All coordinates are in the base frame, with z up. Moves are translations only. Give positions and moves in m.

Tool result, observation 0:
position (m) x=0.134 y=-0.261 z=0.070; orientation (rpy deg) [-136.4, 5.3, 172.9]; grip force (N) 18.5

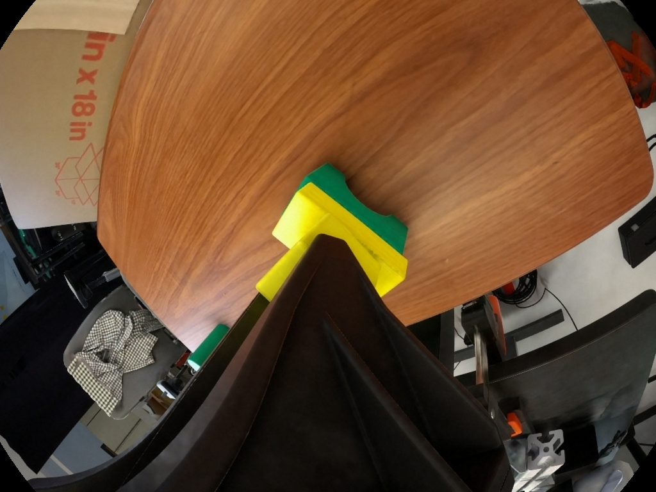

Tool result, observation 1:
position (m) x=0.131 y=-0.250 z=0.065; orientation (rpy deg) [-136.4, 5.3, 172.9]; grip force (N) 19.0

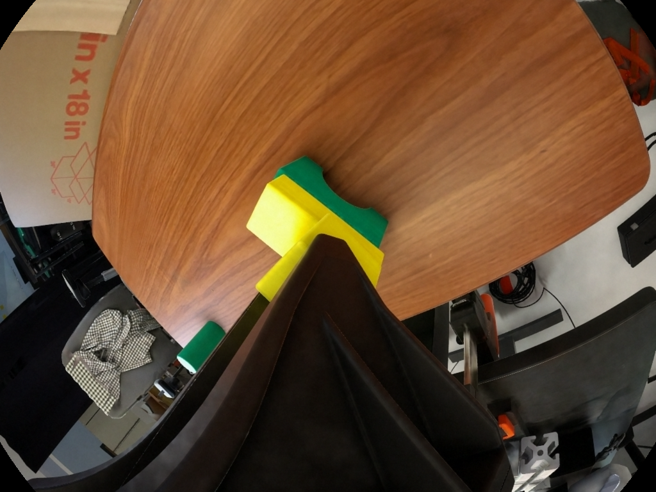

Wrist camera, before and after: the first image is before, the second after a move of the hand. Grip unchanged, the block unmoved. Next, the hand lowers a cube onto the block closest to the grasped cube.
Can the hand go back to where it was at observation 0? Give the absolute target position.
x=0.134 y=-0.261 z=0.070
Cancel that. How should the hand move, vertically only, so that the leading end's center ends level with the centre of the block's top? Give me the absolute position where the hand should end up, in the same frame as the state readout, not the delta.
x=0.131 y=-0.250 z=0.061
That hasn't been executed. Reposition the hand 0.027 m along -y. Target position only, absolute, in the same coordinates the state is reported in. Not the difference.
x=0.131 y=-0.277 z=0.065
